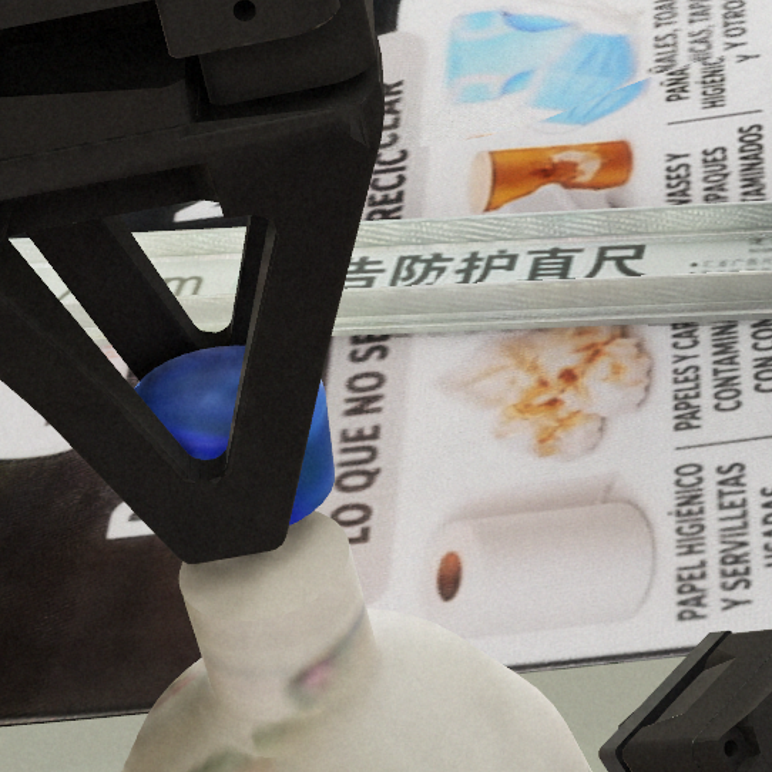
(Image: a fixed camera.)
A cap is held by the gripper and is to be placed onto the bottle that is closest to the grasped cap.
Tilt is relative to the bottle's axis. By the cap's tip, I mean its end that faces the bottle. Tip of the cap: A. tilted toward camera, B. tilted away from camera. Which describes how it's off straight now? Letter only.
A

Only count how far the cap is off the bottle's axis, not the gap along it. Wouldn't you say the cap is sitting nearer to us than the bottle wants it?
No

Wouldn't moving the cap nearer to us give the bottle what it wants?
Yes

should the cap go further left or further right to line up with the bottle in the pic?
further right

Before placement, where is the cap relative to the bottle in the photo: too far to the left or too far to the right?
It's too far to the left.

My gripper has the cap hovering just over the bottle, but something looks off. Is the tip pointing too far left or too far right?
Too far left.

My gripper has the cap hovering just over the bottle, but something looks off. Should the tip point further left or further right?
Further right.
